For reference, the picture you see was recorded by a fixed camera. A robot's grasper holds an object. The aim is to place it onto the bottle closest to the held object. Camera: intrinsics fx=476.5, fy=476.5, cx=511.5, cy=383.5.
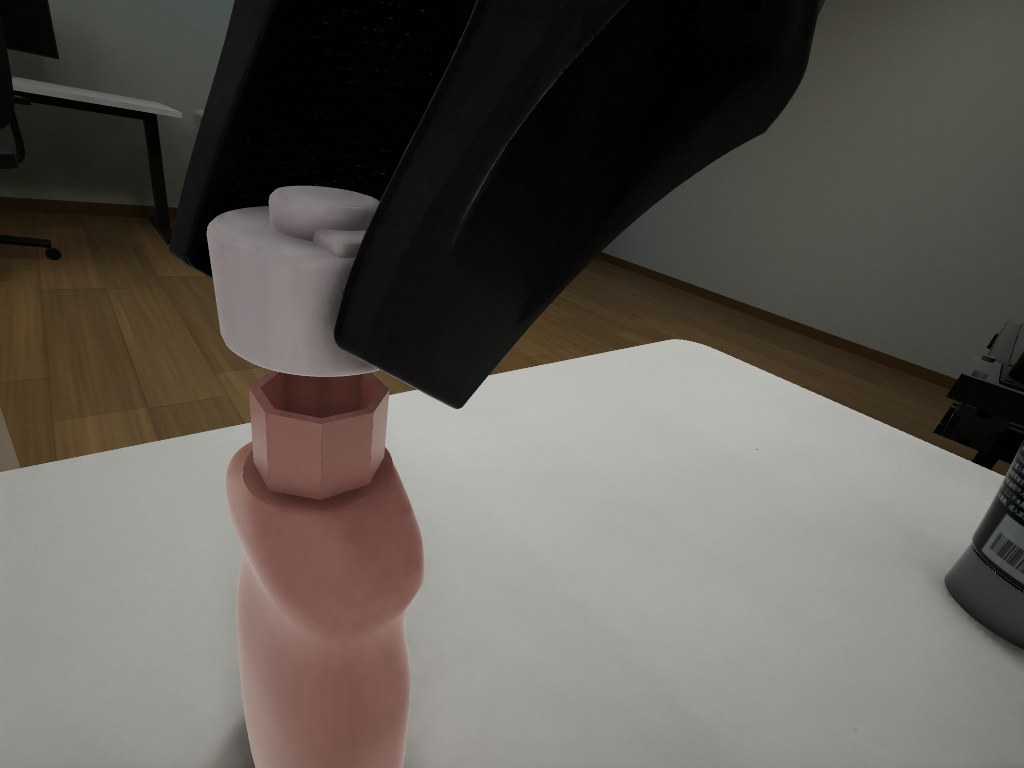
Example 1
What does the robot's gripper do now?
Swing the object's top 2° to the right and 2° further from the camera, pivoting on its bottom. Move the object 0.9 mm to the left and 4.9 mm further from the camera. Then slide it straight on.

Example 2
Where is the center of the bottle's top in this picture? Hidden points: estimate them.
(321, 388)

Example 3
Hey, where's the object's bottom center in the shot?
(328, 334)

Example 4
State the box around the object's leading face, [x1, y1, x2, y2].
[222, 301, 422, 381]

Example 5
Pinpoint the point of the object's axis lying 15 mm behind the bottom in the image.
(326, 223)

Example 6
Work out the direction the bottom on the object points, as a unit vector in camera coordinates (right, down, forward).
[-0.16, 0.86, 0.48]

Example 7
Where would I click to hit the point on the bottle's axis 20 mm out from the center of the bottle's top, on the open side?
(323, 260)

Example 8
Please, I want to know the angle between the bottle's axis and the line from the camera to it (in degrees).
61°

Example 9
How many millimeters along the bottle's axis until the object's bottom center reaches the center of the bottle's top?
11.1 mm

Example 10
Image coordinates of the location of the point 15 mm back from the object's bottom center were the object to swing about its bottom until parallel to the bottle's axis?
(331, 223)

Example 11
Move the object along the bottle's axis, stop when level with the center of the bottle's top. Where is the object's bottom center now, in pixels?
(327, 404)
